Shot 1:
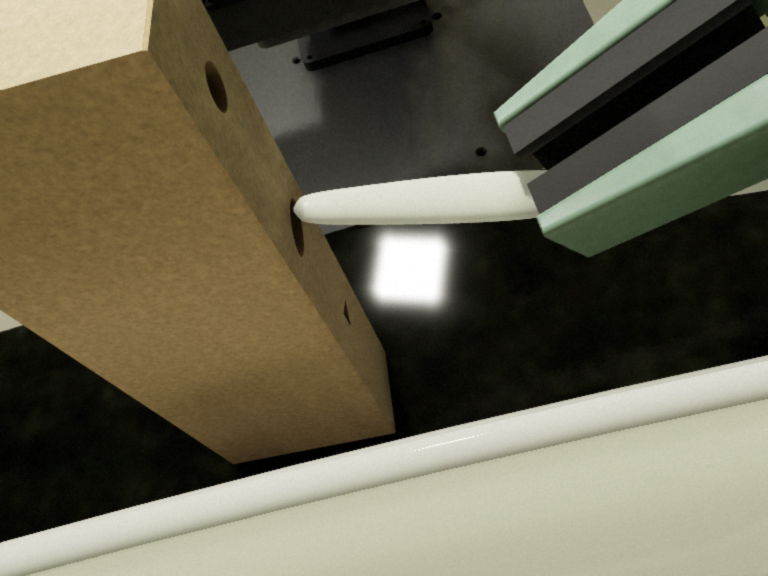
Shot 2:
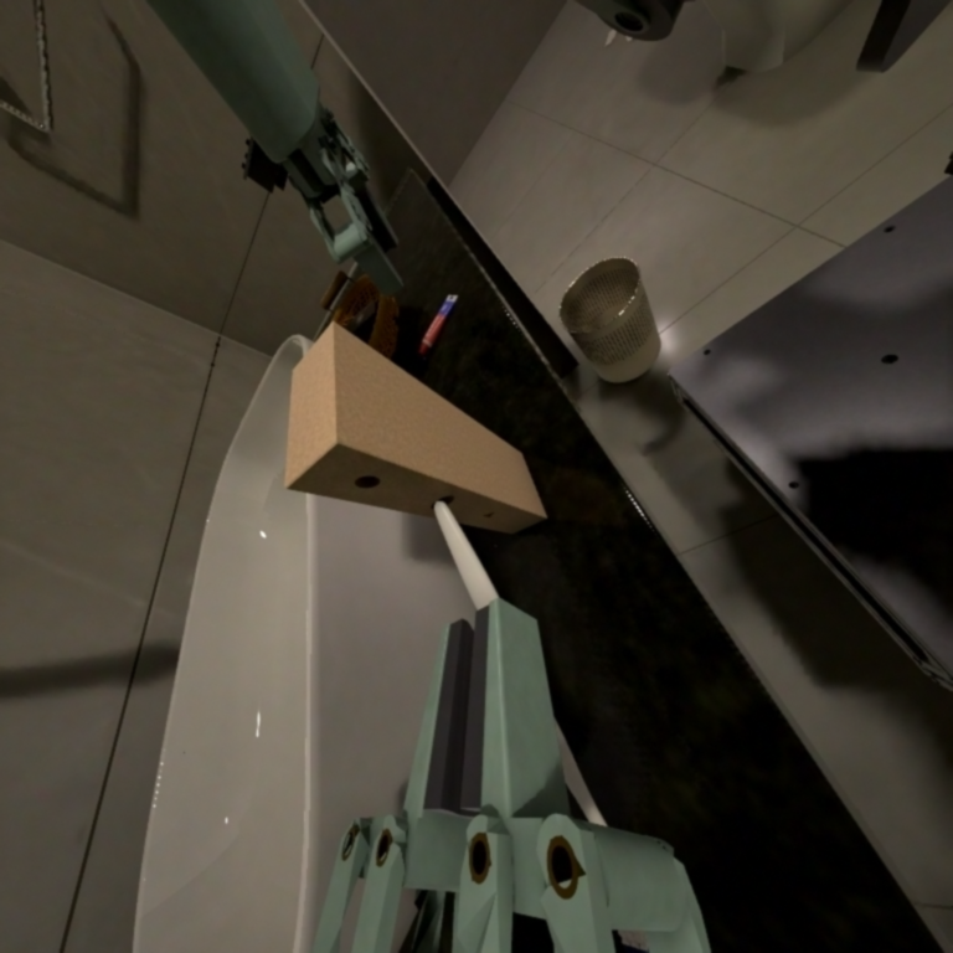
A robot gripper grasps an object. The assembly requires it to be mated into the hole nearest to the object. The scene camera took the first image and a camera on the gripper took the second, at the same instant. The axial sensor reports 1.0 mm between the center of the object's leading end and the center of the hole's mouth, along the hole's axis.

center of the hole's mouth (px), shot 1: [297, 226]
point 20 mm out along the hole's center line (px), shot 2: [451, 543]
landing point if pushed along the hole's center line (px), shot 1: [289, 210]
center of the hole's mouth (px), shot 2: [442, 502]
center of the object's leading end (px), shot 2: [437, 501]
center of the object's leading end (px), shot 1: [293, 209]
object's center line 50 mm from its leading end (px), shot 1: [515, 195]
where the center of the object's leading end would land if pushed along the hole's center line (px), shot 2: [436, 499]
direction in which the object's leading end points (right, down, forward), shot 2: [-0.46, -0.86, 0.21]
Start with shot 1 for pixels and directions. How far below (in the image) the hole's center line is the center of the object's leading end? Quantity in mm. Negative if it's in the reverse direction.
-3.7
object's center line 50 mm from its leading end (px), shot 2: [489, 606]
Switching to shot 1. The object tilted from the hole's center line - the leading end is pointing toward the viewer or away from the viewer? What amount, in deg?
toward, 17 degrees
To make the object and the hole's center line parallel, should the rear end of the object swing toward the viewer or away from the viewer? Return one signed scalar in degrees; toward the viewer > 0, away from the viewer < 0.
+17
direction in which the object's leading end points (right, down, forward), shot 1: [-0.98, 0.09, -0.18]
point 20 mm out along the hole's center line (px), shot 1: [385, 205]
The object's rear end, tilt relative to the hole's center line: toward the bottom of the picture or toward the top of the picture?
down
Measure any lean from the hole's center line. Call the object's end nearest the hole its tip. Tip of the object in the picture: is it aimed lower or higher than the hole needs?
higher
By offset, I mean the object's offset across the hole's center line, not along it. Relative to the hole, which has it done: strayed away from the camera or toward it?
toward
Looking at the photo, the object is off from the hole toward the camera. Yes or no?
Yes
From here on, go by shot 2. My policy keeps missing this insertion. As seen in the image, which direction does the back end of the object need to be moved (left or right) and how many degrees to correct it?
Left, 14 degrees
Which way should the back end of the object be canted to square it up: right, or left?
It should be canted left.
